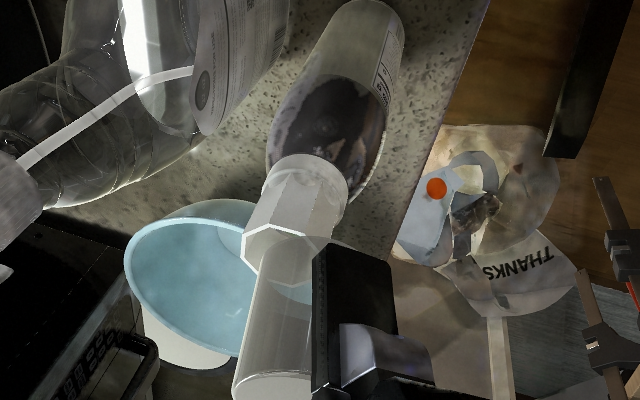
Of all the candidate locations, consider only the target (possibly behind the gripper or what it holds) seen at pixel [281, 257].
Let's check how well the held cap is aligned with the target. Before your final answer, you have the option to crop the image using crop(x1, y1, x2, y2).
crop(180, 120, 460, 400)
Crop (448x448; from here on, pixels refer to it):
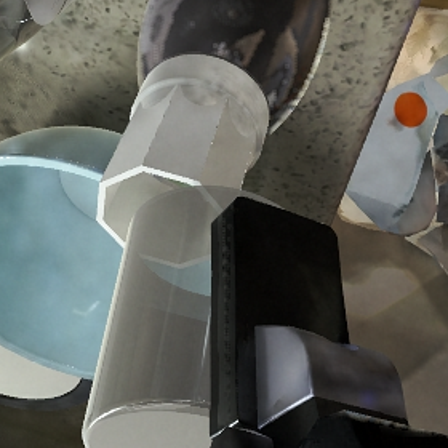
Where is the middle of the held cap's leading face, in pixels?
(218, 247)
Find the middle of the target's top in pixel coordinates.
(162, 220)
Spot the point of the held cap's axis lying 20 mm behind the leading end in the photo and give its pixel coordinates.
(204, 338)
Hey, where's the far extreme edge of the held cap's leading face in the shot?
(199, 296)
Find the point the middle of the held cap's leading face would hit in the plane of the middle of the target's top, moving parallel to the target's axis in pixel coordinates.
(226, 220)
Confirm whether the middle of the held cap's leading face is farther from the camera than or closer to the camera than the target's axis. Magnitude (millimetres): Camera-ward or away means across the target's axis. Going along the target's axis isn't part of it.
6.1 mm closer
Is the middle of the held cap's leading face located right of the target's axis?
yes
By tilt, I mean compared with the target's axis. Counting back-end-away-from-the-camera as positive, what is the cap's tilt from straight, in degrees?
2 degrees
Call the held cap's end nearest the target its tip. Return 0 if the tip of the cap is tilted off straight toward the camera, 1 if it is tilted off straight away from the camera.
0
